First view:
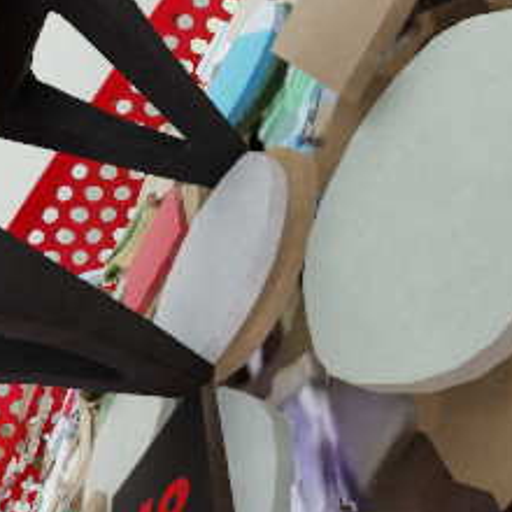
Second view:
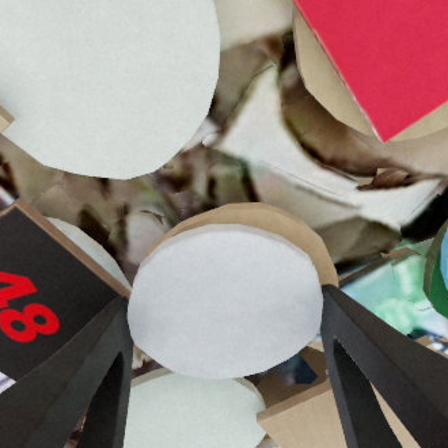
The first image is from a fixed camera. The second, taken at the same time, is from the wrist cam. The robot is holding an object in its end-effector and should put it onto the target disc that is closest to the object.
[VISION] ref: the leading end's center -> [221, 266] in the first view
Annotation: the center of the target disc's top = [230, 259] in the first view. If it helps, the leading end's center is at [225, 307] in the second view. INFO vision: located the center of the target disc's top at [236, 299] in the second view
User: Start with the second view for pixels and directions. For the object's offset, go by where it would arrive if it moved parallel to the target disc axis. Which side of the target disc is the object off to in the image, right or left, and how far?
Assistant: Left, 3.3 mm
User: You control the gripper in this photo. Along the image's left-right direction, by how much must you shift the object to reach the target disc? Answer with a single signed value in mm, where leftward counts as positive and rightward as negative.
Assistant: -3.3 mm
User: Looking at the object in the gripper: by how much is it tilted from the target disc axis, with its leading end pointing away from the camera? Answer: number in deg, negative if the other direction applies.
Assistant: 0
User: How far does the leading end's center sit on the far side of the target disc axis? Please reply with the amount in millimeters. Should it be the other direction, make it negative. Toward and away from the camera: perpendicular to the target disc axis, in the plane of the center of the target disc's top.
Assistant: 0.5
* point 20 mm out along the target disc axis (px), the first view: [151, 222]
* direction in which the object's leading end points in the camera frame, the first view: [0.90, 0.41, 0.15]
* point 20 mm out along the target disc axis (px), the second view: [243, 353]
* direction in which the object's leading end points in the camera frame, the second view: [-0.05, -0.52, 0.85]
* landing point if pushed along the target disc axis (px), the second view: [225, 302]
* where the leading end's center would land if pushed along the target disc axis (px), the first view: [229, 270]
